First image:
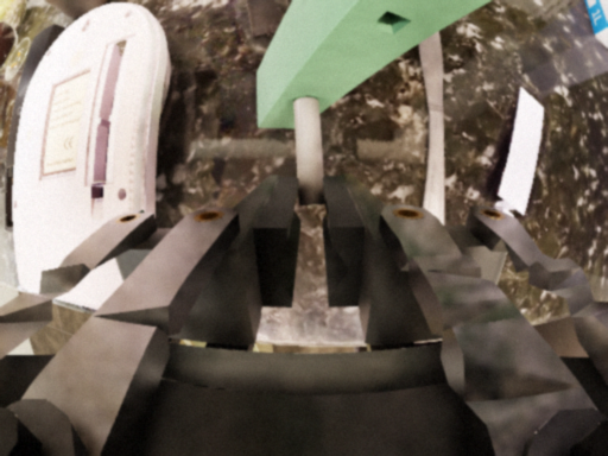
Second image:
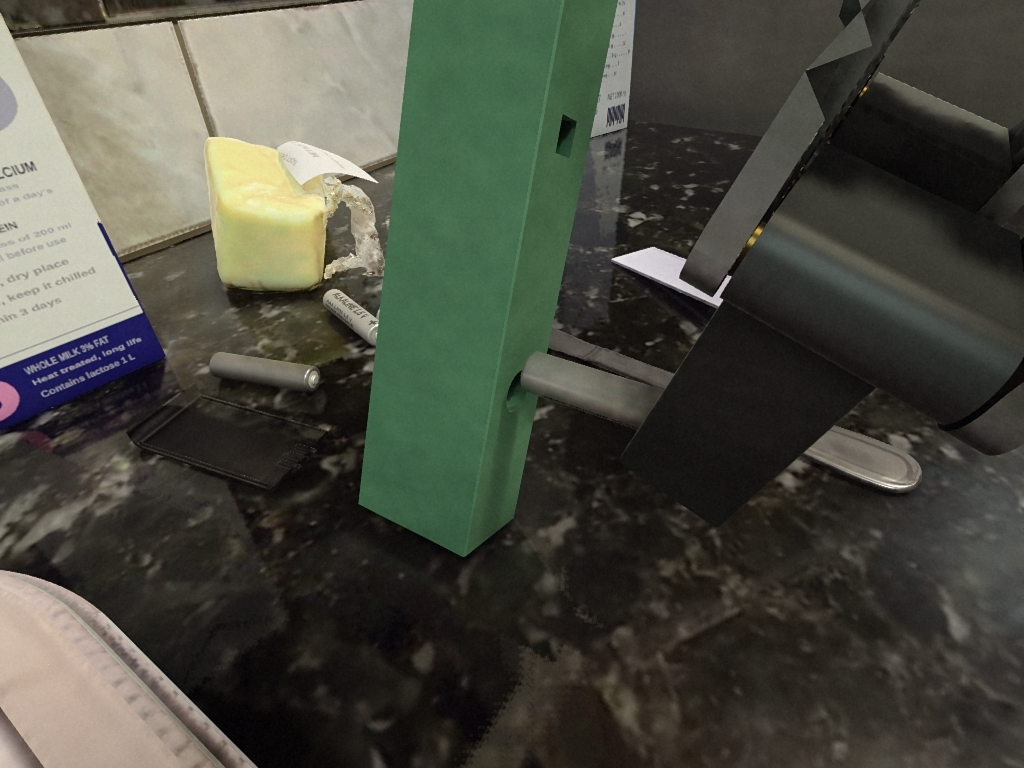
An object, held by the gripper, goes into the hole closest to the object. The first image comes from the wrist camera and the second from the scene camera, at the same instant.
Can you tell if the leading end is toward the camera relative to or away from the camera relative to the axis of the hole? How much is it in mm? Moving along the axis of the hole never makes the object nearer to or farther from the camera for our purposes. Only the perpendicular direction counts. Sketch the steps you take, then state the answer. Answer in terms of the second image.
The second image: leading end at (529, 370), hole at (517, 391)
The first image: leading end at (306, 100), hole at (305, 100)
Let g be the gap along the axis, d the offset away from the second image's camera, and s the offset downward in the second image
s ≈ -5.8 mm
In the second image it looks 1.0 mm out along the axis: 0.91 g + 0.41 d + 0.01 s = 1.0
In the first image it looks 0.2 mm across the axis (right is positive): 0.76 d - 0.65 s = 0.2
Solving: g = 3.3 mm, d = -4.7 mm
Answer: 4.7 mm toward
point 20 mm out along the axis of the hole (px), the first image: (308, 143)
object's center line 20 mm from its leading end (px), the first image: (308, 146)
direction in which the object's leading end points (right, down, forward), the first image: [-0.05, -1.00, -0.07]
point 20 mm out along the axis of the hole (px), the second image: (590, 415)
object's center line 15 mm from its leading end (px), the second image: (585, 388)
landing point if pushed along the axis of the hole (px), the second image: (517, 366)
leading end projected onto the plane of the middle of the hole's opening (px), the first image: (305, 93)
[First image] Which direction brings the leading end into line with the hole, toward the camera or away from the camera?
away
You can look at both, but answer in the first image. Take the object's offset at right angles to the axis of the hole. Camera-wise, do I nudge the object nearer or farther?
farther
